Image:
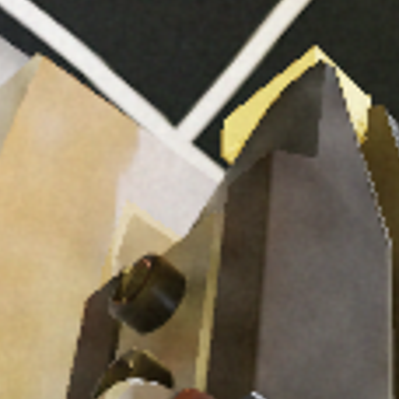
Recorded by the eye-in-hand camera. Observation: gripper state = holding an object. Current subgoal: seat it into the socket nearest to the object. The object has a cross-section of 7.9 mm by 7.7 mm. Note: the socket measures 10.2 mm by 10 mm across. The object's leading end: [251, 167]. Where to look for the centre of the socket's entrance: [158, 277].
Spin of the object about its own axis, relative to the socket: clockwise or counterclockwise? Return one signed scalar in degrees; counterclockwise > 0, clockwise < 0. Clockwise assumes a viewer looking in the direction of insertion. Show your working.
Across its leading end, its midline runs from [223, 141] to [279, 193]
Matched to the socket, that would run from [223, 142] to [279, 192]
So it's rolled about 1° clockwise
So: -1

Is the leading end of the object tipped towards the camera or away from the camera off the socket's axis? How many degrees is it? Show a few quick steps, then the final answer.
Leading end at [251, 167]
10 mm back along its center line: [331, 104]
If it were straight, that would be at [320, 117]
The difference has a component of 21.0 px away from the camera
At about 6.69 px/mm, that's 21.0 / 6.69 = 3.1 mm
Its tail end leans asin(3.1 / 10) = 18° that way, so its leading end points towards the camera
So: Towards, 18 degrees

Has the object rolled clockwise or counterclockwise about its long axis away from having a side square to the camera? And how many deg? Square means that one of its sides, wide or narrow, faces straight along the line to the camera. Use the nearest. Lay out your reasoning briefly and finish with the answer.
Across its leading end, its midline runs from [223, 141] to [279, 193]
Square to the camera, that would run from [226, 135] to [277, 200]
So it's rolled about 25° counterclockwise
So: Counterclockwise, 25 degrees

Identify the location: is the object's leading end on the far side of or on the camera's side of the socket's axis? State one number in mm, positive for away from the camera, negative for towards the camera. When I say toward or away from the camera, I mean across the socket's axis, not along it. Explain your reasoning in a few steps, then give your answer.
Leading end at [251, 167], socket at [158, 277]
Gap along the axis ≈ 18.2 mm
Pushed straight in, it lands at [135, 251]
Its miss has a component of 4.2 px towards the camera
Scale that way ≈ 7.25 px/mm
Offset = 4.2 / 7.25 = 0.6 mm
So: -0.6

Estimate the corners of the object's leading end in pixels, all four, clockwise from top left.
[223, 119], [279, 170], [280, 216], [222, 164]

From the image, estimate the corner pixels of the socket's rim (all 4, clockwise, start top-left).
[132, 211], [209, 266], [185, 344], [105, 289]

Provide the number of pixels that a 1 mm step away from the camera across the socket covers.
7.2

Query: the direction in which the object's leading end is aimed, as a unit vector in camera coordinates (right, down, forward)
[-0.75, 0.61, 0.24]

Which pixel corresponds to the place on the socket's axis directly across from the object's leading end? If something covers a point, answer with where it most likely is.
[275, 194]

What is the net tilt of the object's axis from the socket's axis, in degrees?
18 degrees
